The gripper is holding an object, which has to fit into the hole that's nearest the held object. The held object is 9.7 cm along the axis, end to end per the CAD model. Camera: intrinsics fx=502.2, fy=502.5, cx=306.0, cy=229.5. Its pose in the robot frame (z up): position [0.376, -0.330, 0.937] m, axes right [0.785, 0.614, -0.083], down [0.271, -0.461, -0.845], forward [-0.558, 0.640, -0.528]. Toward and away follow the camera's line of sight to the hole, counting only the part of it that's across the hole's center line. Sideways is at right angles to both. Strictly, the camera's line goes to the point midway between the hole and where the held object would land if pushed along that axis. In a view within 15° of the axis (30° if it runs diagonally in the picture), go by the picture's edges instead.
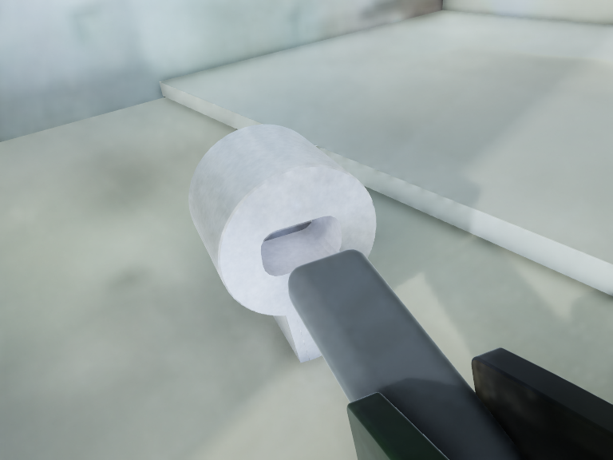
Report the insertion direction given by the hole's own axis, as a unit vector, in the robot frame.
[-0.88, 0.47, 0.00]

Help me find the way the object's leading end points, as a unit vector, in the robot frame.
[-0.88, 0.45, 0.17]

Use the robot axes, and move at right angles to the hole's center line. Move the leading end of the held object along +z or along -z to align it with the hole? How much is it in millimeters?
1.3 mm +z

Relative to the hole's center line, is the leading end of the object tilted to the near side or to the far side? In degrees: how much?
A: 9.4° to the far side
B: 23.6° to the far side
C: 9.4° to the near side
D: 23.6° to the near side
C

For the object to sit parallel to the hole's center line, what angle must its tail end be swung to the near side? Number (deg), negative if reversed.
9.4

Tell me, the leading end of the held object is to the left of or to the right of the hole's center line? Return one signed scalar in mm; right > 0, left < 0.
0.2

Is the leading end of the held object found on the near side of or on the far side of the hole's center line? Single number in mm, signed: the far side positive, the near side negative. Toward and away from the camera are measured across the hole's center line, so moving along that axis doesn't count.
1.6

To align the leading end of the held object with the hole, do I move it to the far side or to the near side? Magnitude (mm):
1.6 mm to the near side

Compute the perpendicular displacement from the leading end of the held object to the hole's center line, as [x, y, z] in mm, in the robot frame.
[-0.4, -0.8, 1.3]

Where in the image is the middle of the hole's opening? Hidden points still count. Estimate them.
(302, 246)

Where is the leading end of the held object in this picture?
(320, 267)

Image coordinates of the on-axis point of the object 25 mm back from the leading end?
(365, 332)

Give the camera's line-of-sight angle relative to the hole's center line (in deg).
38.5

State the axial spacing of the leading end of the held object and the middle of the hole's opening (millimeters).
11.1

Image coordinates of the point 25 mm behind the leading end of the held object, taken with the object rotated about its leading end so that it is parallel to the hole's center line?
(363, 320)

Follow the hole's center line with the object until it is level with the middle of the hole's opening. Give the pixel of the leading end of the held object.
(305, 249)
